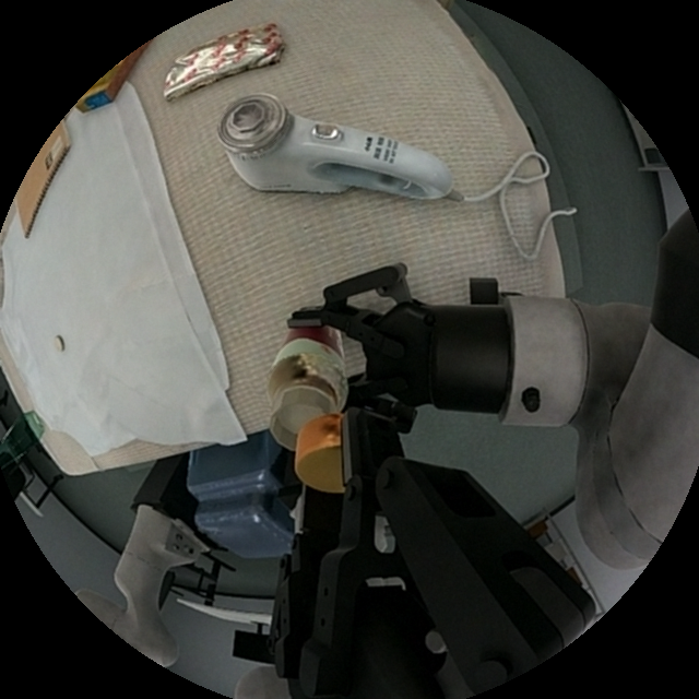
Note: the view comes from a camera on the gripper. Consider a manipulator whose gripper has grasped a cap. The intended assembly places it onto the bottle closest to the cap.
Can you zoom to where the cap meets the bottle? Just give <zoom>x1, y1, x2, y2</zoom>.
<zoom>240, 330, 470, 560</zoom>
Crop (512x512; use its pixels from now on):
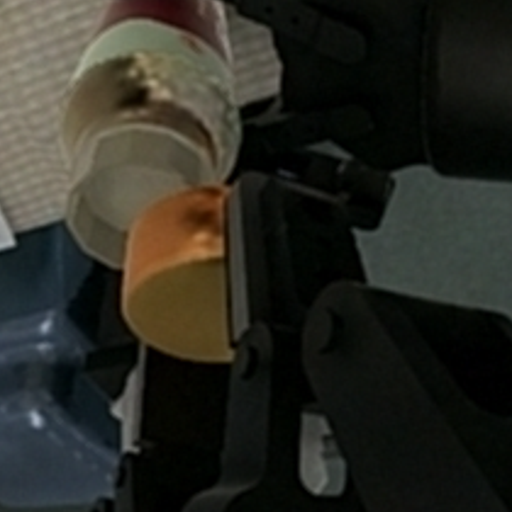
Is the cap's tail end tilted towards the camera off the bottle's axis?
No
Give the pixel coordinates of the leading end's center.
(218, 250)
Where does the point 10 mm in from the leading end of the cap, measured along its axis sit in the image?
(219, 284)
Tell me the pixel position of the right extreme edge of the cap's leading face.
(307, 251)
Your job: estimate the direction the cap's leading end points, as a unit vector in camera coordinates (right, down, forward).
[-0.06, -0.46, 0.89]
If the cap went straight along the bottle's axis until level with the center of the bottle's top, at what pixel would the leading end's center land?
(217, 229)
